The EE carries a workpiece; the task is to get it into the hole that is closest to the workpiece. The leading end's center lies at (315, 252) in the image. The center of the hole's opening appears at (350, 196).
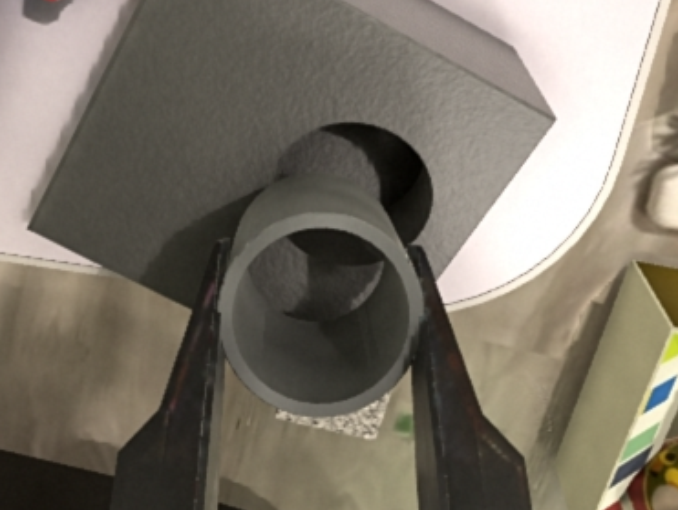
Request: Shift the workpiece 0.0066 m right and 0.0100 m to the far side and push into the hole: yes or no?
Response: No. That move goes the wrong way. Swing the workpiece's back end 4 degrees left and 18 degrees to the far side, pivoting on its leading end. Shift the workpiece 0.0066 m right and 0.0100 m to the near side. Then slide it straight in.
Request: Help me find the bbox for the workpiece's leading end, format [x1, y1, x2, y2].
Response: [234, 171, 396, 333]
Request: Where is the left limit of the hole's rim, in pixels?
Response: (269, 191)
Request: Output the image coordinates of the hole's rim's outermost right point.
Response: (433, 201)
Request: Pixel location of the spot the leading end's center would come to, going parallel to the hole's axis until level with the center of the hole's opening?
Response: (316, 236)
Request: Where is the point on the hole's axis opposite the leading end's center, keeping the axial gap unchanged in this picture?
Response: (350, 211)
